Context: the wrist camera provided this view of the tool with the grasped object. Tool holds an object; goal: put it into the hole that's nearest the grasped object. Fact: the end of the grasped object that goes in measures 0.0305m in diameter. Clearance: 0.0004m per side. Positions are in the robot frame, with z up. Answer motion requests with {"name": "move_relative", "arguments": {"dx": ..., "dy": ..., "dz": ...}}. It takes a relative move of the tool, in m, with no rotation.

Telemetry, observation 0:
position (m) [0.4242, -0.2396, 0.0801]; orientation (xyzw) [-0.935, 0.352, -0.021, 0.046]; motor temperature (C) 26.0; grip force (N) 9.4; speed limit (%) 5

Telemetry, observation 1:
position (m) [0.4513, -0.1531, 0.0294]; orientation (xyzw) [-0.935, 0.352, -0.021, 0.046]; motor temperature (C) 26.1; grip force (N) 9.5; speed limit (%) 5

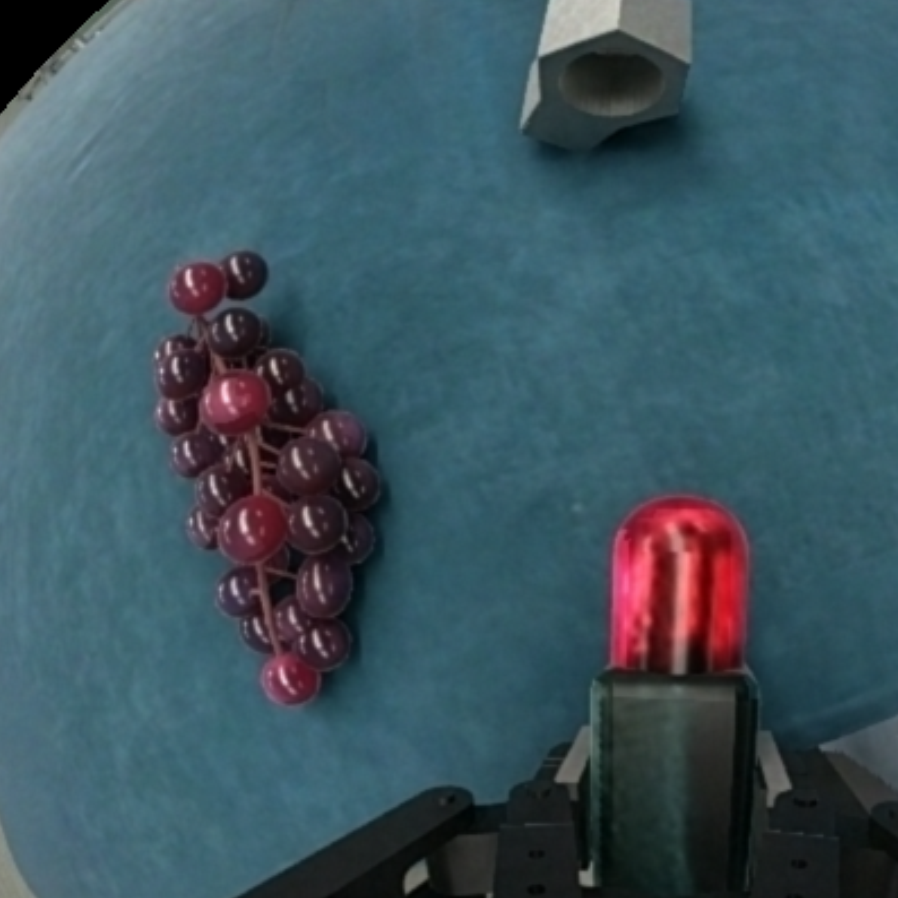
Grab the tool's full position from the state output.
[0.4513, -0.1531, 0.0294]
